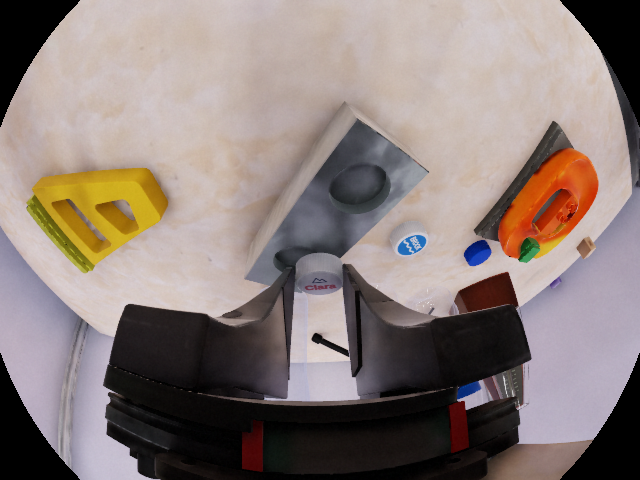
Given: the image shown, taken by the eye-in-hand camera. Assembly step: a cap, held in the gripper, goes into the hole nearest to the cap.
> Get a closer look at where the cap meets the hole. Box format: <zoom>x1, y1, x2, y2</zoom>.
<zoom>240, 190, 400, 350</zoom>
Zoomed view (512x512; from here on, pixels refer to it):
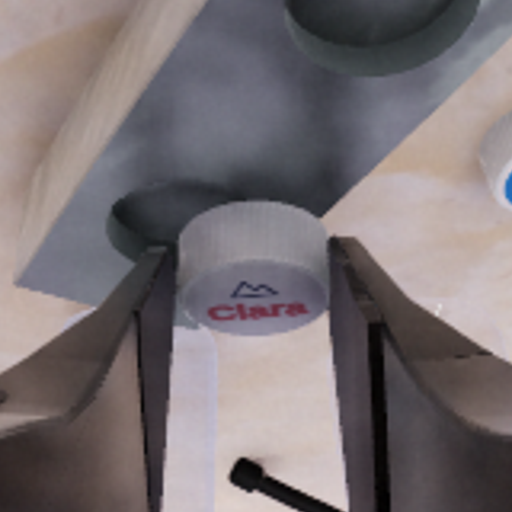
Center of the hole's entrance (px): (182, 229)
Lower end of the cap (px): (254, 247)
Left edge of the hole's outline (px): (106, 234)
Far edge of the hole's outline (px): (188, 270)
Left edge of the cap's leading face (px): (178, 248)
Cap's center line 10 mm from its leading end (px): (255, 289)
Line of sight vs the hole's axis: 54 deg
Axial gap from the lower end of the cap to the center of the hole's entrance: 4.1 mm
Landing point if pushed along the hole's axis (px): (252, 230)
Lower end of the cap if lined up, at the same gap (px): (183, 245)

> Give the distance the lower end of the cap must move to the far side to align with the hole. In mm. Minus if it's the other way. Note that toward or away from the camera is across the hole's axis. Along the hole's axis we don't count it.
-2.2

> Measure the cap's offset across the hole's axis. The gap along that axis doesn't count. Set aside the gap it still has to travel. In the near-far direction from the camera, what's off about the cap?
It's too far from the camera.

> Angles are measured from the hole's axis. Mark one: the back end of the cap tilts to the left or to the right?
left
